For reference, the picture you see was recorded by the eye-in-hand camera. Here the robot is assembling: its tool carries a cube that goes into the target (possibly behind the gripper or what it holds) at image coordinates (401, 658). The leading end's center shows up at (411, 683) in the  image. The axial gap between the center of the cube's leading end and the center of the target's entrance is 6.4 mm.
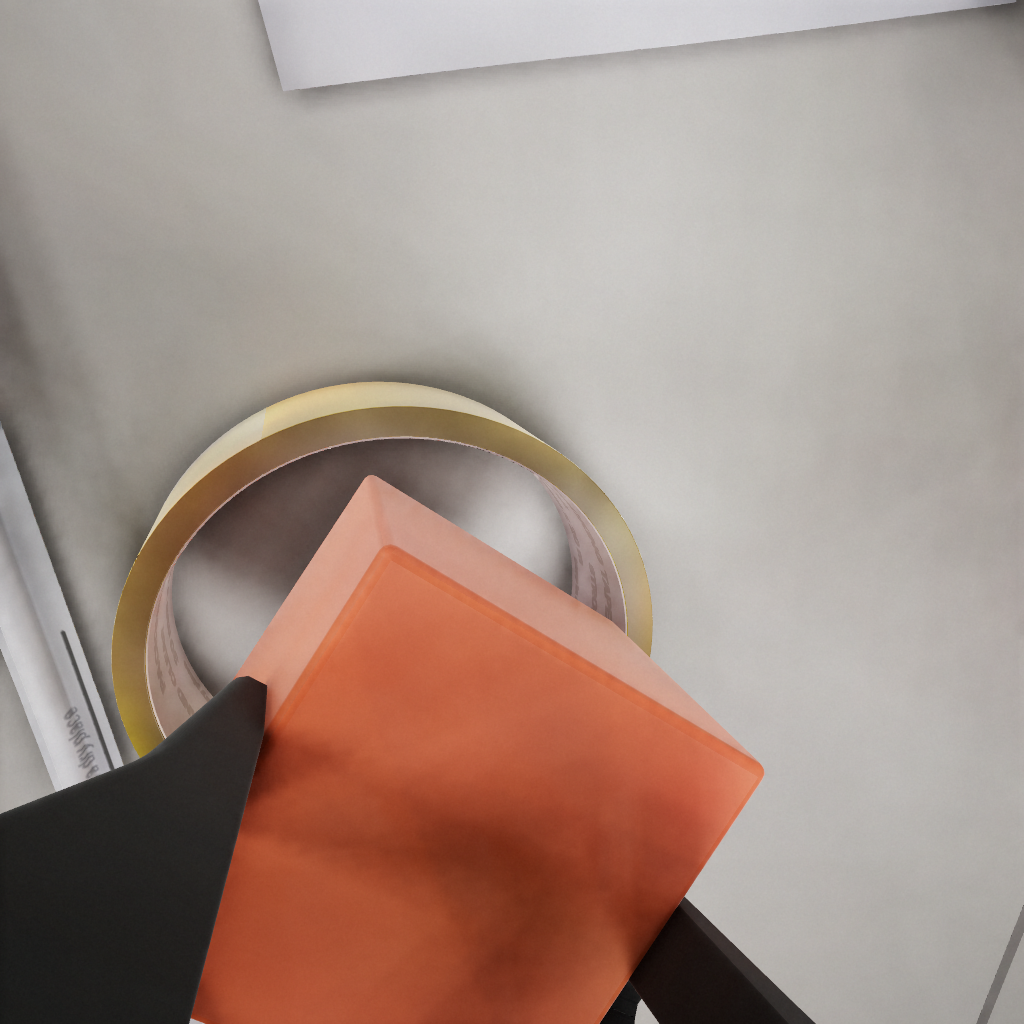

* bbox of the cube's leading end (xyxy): [186, 468, 619, 875]
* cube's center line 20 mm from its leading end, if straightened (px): (428, 753)
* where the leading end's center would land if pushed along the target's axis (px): (407, 665)
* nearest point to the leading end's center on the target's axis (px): (405, 676)
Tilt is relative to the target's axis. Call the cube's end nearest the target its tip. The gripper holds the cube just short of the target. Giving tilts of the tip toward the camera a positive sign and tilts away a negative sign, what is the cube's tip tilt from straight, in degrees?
-6°
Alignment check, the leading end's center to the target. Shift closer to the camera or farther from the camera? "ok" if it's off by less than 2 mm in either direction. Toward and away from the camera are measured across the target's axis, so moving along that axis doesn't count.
ok
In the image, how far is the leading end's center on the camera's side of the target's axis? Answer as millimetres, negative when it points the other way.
-1.5
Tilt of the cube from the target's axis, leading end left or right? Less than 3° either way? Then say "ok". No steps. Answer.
ok
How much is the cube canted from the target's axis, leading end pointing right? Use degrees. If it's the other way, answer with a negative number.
1
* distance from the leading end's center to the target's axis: 1.6 mm
